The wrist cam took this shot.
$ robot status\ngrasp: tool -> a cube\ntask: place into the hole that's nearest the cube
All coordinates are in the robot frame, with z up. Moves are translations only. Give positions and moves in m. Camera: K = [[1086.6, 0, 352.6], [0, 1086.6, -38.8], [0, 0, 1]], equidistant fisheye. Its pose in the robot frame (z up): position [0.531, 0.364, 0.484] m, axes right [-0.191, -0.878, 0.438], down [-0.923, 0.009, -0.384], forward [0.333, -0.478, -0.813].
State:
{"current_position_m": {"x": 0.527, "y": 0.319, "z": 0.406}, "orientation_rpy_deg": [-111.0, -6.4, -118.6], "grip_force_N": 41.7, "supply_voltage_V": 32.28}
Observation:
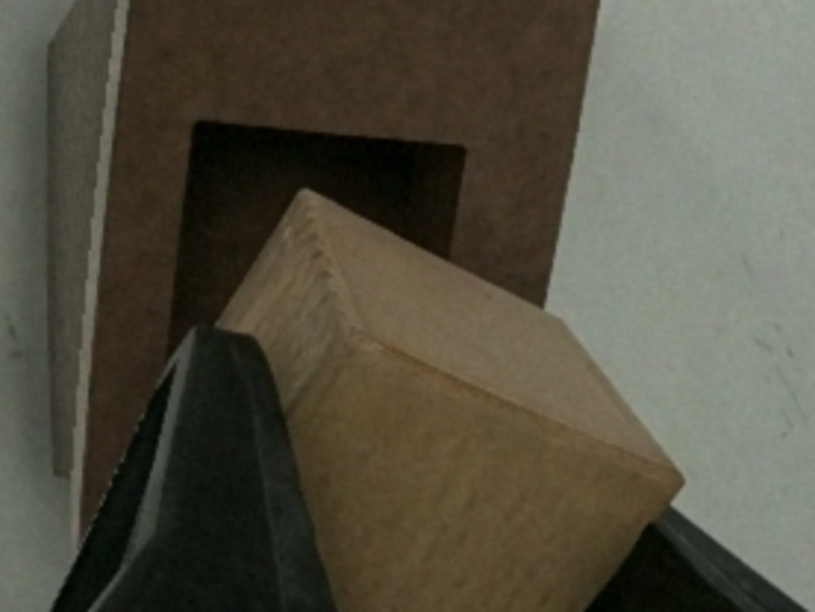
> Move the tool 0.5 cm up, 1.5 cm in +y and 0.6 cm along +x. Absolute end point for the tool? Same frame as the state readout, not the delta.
{"x": 0.533, "y": 0.334, "z": 0.411}
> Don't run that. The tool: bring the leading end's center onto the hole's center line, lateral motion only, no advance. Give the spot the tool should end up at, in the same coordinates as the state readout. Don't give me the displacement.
{"x": 0.530, "y": 0.318, "z": 0.408}
